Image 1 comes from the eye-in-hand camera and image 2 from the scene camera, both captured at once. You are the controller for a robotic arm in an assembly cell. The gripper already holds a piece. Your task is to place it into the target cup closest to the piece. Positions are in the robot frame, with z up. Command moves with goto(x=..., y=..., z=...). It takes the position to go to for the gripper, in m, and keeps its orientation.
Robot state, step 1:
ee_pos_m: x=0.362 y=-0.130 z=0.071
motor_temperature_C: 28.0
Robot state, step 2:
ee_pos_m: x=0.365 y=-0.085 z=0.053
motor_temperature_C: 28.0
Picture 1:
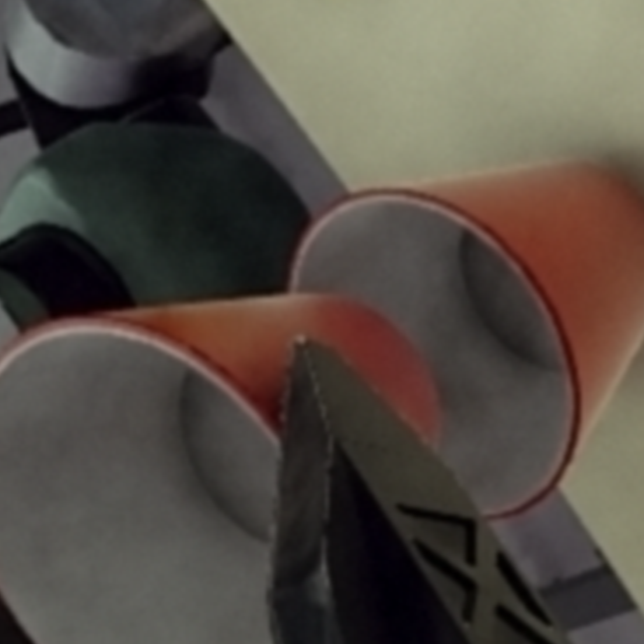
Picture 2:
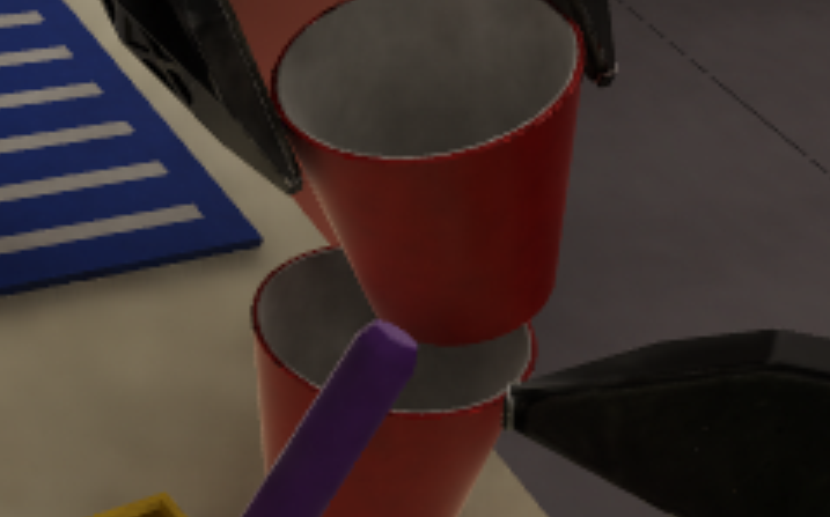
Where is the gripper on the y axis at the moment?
-0.085 m
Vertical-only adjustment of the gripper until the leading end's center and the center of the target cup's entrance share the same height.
goto(x=0.365, y=-0.085, z=0.043)
